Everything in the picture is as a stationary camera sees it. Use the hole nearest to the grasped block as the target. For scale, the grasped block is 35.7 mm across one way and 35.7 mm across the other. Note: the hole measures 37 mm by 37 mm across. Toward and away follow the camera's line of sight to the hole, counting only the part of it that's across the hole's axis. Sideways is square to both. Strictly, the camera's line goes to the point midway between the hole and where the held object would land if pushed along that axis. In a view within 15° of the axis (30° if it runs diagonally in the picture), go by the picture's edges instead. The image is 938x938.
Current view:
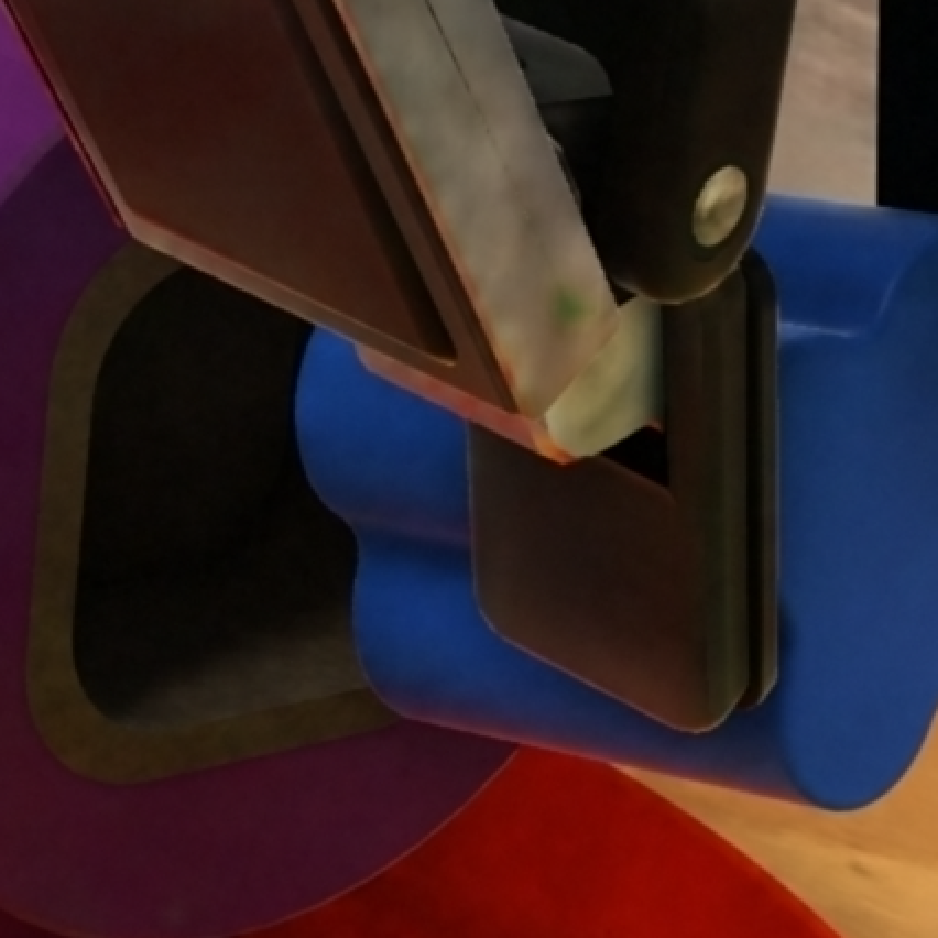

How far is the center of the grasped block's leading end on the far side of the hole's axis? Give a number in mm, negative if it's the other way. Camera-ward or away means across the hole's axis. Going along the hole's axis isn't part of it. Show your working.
Leading end at [479, 438], hole at [291, 478]
Gap along the axis ≈ 5.8 mm
Pushed straight in, it lands at [431, 412]
Its miss has a component of 88.6 px away from the camera
Scale that way ≈ 9.76 px/mm
Offset = 88.6 / 9.76 = 9.1 mm
Answer: 9.1

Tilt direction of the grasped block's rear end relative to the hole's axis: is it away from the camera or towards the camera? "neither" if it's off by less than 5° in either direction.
neither

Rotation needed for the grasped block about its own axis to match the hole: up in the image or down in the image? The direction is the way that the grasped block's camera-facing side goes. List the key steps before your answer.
Across its leading end, its midline runs from [422, 224] to [534, 643]
Matched to the hole, that would run from [474, 200] to [485, 672]
So it's rolled about 19° down in the image
Answer: up

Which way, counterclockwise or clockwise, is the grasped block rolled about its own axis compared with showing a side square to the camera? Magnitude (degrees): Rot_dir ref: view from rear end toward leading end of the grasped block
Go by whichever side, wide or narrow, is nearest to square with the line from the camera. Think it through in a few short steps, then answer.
Across its leading end, its midline runs from [422, 224] to [534, 643]
Square to the camera, that would run from [522, 200] to [437, 677]
So it's rolled about 36° counterclockwise
Answer: 36° counterclockwise

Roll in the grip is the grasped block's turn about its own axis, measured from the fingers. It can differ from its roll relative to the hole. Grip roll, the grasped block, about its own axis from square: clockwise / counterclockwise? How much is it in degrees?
1° counterclockwise

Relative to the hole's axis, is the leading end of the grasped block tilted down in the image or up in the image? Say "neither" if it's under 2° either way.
down

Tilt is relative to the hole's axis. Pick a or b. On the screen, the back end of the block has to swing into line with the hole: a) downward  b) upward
a
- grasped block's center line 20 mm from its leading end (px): [690, 476]
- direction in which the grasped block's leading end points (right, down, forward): [-0.80, -0.16, 0.58]
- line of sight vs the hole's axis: 44°
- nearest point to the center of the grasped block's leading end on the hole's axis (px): [339, 506]
